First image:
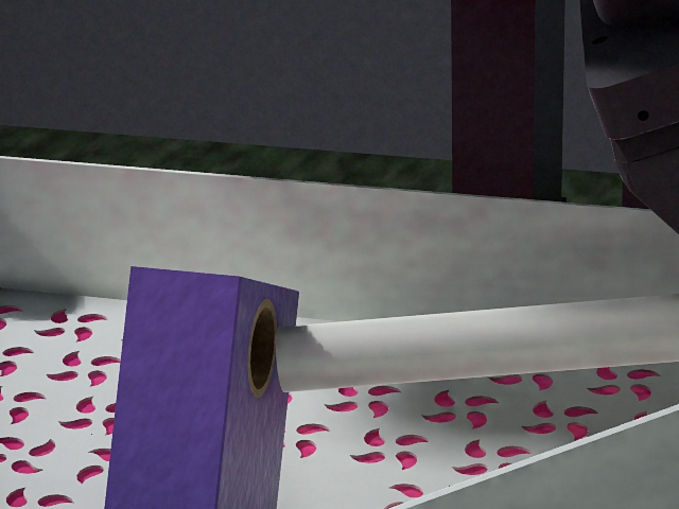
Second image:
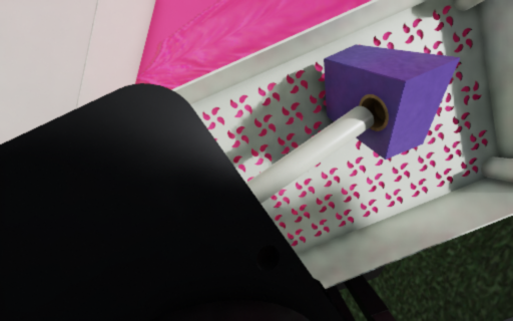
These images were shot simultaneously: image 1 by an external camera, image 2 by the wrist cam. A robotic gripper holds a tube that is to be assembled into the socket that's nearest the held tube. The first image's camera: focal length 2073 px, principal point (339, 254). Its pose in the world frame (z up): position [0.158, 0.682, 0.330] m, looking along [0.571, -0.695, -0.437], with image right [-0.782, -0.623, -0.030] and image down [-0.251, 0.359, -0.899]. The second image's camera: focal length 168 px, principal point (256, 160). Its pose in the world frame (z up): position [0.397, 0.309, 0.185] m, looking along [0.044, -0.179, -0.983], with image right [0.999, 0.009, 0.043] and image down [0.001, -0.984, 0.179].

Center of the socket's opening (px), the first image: (262, 348)
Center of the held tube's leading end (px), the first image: (281, 359)
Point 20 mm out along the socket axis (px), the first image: (335, 355)
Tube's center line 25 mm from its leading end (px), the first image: (374, 352)
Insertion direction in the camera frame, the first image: [-0.97, -0.09, 0.24]
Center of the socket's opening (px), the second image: (372, 113)
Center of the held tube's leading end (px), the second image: (362, 117)
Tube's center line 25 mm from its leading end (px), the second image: (334, 136)
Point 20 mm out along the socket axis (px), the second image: (345, 124)
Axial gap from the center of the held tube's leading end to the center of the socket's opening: 5.0 mm
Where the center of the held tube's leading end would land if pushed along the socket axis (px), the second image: (369, 114)
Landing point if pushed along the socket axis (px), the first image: (263, 357)
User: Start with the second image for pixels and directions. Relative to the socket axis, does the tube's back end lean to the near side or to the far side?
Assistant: Near side
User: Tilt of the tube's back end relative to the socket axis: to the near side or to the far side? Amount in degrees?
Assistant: 3.9° to the near side
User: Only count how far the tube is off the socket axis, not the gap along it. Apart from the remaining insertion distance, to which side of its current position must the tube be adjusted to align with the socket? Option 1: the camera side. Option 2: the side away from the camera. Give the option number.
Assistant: 1
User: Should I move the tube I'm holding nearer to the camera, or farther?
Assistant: I should move it nearer.
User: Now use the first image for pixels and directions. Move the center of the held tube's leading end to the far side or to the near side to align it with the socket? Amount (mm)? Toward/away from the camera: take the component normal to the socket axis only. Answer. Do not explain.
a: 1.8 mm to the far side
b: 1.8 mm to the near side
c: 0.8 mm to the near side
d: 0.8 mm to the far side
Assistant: b
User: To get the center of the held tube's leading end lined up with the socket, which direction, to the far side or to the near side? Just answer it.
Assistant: Near side
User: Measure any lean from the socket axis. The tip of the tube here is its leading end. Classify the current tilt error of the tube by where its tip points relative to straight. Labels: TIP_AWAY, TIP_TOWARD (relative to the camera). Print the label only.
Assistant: TIP_TOWARD
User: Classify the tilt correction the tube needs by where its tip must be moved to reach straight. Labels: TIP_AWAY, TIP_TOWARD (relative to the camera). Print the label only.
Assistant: TIP_AWAY
